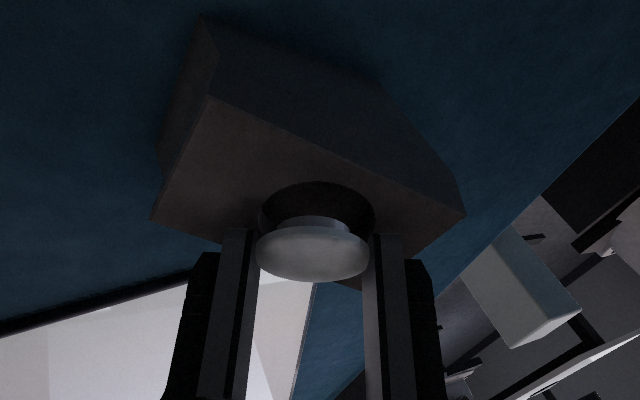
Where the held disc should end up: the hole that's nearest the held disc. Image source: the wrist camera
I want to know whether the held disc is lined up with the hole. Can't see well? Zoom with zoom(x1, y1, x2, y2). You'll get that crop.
zoom(170, 60, 430, 320)
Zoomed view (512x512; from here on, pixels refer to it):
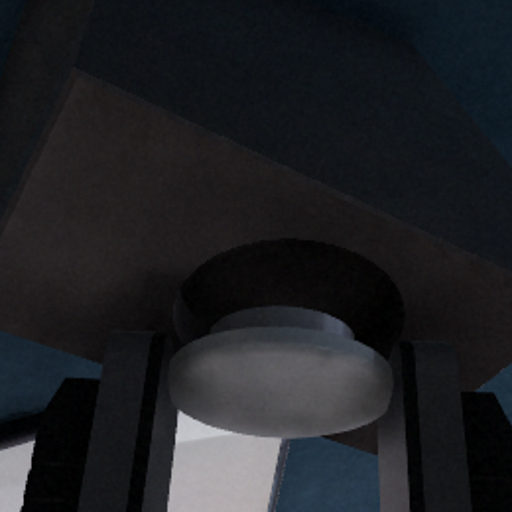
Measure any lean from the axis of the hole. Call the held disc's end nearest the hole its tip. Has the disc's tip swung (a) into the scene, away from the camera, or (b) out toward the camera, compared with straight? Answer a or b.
b
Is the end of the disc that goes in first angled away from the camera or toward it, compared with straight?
toward
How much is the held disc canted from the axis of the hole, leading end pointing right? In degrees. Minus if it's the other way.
1
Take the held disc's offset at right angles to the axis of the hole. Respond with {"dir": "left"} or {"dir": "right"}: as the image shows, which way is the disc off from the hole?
{"dir": "left"}
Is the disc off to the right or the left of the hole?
It's off to the left.
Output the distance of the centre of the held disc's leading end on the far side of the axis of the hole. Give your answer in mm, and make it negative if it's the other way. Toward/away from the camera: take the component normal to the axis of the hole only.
0.4
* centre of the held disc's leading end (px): (282, 340)
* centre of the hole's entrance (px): (288, 321)
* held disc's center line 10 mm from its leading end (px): (279, 412)
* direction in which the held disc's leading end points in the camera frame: [0.03, -0.86, 0.50]
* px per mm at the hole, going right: 7.5
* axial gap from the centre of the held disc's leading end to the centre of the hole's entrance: 2.9 mm
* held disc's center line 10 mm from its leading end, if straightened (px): (281, 403)
